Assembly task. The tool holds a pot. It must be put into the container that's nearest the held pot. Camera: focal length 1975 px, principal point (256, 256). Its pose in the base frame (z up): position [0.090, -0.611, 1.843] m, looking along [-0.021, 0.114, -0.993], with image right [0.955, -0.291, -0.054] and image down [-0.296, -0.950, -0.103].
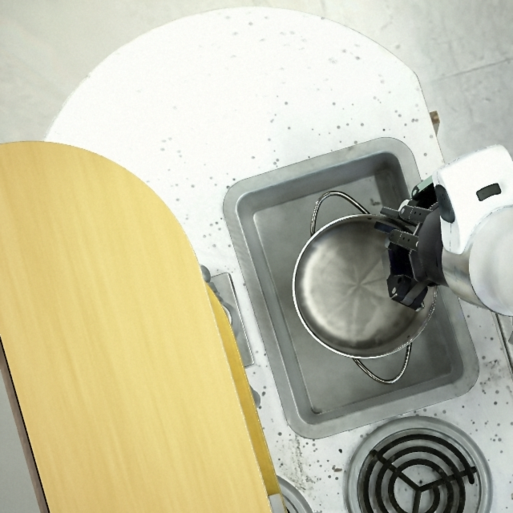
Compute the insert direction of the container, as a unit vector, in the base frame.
[0.00, 0.00, -1.00]
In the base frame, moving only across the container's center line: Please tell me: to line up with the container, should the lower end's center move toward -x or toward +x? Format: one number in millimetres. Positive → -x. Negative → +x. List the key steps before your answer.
Move to the right ≈ -8.8 mm, along [0.96, -0.29, 0.00]
Move toward the bottom of the picture ≈ -1.4 mm, along [-0.29, -0.96, 0.00]
x: -8.8 × 0.96 + -1.4 × -0.29 = -8.0 mm
Answer: +8.0
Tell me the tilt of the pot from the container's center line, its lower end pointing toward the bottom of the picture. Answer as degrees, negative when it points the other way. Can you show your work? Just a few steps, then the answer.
Lower end at (359, 284)
50 mm back along its center line: (363, 286)
If it were straight, that would be at (358, 280)
The difference has a component of 6.2 px toward the bottom of the picture
At about 1.12 px/mm, that's 6.2 / 1.12 = 5.5 mm
Its tail end leans asin(5.5 / 50) = 6° that way, so its lower end points toward the top of the picture
Answer: -6
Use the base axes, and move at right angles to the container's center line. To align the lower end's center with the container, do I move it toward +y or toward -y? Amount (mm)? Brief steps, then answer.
Move to the right ≈ -8.8 mm, along [0.96, -0.29, 0.00]
Move toward the bottom of the picture ≈ -1.4 mm, along [-0.29, -0.96, 0.00]
y: -8.8 × -0.29 + -1.4 × -0.96 = 3.9 mm
Answer: 3.9 mm +y
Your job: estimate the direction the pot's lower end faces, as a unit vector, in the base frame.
[-0.05, 0.13, -0.99]
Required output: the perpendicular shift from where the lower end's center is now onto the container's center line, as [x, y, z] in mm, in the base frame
[-8.0, 3.9, 0.0]
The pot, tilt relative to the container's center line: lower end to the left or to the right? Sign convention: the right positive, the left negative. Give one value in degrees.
-5
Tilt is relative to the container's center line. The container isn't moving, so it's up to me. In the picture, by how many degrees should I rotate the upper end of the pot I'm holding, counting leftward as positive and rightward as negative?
5°
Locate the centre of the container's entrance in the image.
(349, 286)
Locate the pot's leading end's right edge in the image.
(415, 284)
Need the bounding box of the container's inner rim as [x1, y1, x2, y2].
[233, 147, 468, 427]
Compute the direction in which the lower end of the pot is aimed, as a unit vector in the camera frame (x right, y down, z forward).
[-0.03, -0.01, 1.00]
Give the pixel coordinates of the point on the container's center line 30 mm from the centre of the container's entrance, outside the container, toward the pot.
(349, 283)
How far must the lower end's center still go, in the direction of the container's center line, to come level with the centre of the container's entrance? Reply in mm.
Hard to tell from nearly end-on: about 0 to 98 mm. A side view would help.
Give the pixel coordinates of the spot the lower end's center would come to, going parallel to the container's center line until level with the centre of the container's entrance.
(359, 288)
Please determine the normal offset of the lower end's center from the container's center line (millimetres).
8.9
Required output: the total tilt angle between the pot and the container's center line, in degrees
8
